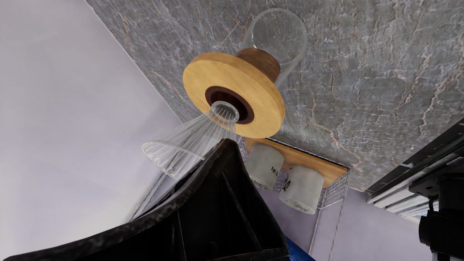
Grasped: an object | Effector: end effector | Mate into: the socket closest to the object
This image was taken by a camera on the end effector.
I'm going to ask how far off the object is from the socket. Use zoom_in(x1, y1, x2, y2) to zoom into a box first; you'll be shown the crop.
zoom_in(170, 90, 290, 210)
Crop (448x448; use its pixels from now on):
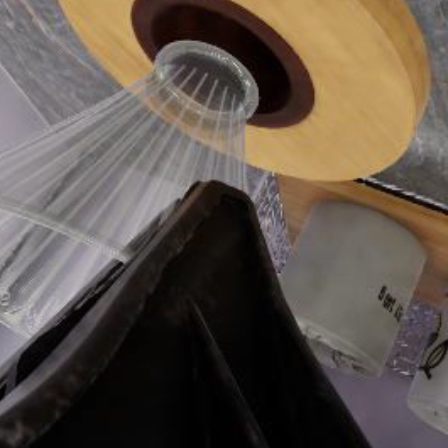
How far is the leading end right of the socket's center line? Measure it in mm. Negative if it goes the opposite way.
-0.2
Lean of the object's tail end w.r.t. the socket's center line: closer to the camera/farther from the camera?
Closer
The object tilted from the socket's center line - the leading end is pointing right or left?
Left
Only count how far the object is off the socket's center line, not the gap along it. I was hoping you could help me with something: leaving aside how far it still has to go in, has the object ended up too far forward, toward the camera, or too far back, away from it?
back
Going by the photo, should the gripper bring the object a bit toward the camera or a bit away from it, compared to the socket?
A bit toward the camera, 3.7 mm.
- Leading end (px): [207, 80]
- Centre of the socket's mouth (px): [219, 63]
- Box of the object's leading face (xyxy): [156, 38, 260, 118]
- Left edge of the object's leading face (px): [158, 52]
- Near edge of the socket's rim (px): [242, 26]
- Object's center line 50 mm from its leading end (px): [134, 216]
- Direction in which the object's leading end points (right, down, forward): [0.36, -0.76, 0.54]
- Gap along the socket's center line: 5.1 mm
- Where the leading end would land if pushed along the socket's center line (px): [215, 68]
